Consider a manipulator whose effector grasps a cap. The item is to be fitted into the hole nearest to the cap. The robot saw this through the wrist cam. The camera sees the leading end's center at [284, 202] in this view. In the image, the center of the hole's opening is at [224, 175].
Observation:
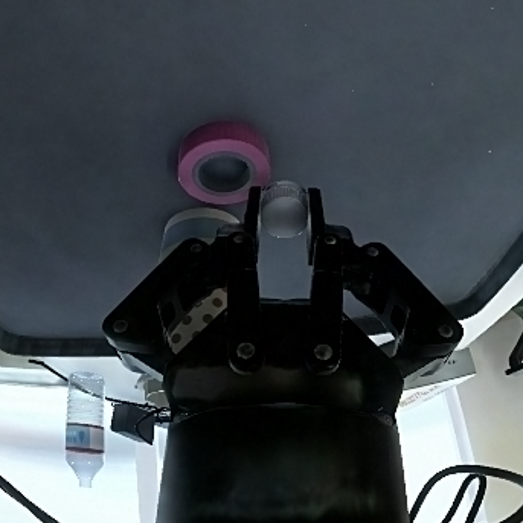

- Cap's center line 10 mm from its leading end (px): [284, 212]
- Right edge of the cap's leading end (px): [309, 201]
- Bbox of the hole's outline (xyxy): [197, 155, 250, 192]
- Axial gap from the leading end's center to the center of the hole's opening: 0.016 m
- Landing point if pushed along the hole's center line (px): [281, 180]
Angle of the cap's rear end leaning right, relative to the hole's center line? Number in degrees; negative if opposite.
-6
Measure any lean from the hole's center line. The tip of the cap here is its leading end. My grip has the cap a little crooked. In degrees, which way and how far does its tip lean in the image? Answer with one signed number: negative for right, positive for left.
-6°
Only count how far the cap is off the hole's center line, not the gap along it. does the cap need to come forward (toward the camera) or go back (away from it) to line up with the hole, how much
forward, 9 mm
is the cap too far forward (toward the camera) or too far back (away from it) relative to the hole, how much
too far back, 9 mm
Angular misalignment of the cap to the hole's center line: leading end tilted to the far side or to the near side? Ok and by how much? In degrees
20° to the far side
